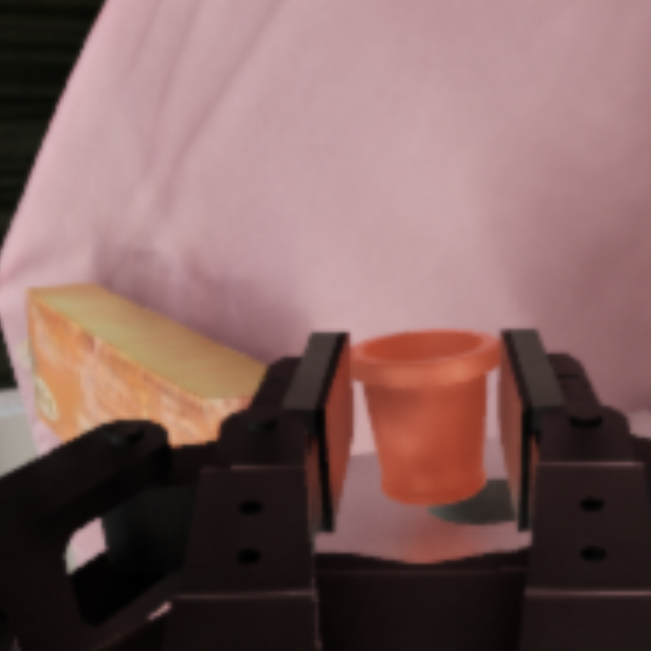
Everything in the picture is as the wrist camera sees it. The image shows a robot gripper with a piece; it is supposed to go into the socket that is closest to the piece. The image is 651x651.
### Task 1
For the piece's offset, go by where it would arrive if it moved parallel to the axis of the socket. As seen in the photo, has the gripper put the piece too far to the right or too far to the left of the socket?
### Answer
It has put it too far to the left.
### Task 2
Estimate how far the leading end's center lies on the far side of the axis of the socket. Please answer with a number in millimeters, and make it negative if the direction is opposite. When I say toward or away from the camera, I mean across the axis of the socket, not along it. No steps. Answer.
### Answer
-5.2
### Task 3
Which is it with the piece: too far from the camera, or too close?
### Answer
Too close to the camera, 5.2 mm.
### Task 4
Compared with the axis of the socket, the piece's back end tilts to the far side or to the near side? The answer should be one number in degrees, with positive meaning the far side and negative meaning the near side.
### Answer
-3
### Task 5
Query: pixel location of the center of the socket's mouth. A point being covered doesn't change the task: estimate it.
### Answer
[490, 500]
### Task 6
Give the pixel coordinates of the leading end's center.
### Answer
[433, 485]
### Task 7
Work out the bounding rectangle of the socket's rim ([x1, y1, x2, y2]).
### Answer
[425, 478, 555, 524]
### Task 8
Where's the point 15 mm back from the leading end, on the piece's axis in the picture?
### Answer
[428, 416]
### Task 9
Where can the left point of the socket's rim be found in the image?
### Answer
[425, 506]
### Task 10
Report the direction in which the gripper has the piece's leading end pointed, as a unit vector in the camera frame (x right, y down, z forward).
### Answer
[0.07, 1.00, 0.00]
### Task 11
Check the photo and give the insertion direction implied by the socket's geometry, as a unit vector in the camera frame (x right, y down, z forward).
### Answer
[0.09, 0.99, -0.06]
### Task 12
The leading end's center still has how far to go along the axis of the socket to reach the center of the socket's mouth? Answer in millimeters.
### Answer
6.3 mm
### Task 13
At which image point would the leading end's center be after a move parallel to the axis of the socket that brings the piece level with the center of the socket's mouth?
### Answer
[436, 513]
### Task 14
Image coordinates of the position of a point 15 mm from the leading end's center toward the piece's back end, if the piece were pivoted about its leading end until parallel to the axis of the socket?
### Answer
[426, 415]
